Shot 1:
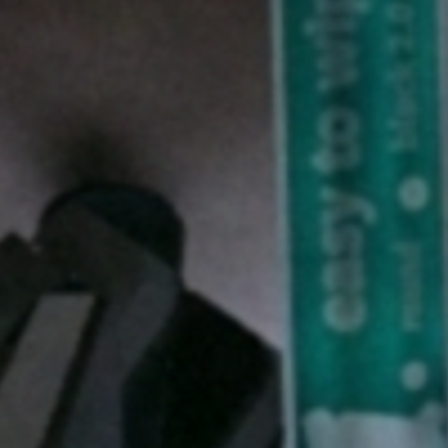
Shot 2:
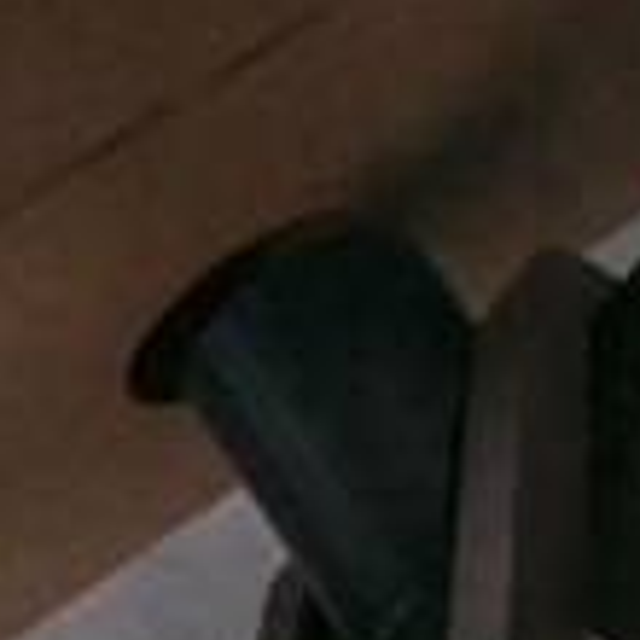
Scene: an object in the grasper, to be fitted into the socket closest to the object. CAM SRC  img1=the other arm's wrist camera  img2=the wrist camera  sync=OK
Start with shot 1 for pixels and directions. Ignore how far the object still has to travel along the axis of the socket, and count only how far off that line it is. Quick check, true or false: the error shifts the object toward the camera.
True

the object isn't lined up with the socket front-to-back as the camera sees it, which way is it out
forward, toward the camera

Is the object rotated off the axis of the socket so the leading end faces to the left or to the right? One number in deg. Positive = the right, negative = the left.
6

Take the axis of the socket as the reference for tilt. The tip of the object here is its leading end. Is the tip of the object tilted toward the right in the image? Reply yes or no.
yes
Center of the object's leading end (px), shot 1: (119, 227)
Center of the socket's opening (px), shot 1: (109, 227)
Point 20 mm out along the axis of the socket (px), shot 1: (109, 368)
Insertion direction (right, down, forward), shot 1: [-0.09, -0.73, 0.67]
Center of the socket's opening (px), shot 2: (254, 307)
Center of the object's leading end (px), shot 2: (301, 318)
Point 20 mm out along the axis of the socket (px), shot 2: (455, 601)
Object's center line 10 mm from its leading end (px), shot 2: (395, 455)
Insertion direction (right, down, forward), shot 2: [-0.54, -0.66, 0.52]
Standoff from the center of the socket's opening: 1.6 mm
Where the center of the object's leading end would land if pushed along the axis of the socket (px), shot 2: (286, 296)
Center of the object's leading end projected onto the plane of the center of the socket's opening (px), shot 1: (119, 216)

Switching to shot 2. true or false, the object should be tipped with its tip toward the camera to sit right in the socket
true
